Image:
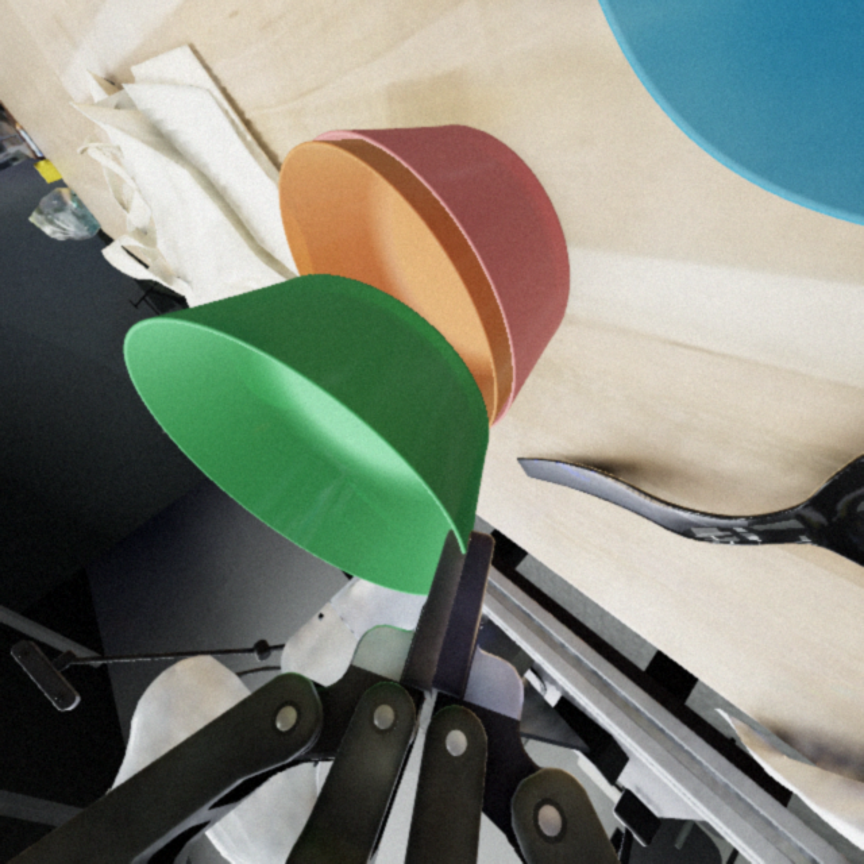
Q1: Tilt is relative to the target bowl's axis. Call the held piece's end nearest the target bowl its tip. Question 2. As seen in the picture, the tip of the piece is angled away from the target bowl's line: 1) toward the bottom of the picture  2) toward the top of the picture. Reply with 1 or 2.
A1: 2

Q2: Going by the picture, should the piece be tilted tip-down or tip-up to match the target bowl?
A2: tip-down

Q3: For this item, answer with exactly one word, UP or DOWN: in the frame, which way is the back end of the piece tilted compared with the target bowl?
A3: DOWN

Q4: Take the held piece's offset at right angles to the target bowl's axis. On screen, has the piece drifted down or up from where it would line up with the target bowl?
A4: Down

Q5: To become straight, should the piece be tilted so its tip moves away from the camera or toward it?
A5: It should be tilted so its tip moves toward the camera.

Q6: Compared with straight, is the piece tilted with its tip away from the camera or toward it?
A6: It's tilted with its tip away from the camera.

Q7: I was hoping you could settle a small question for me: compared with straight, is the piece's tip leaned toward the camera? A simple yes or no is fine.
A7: No
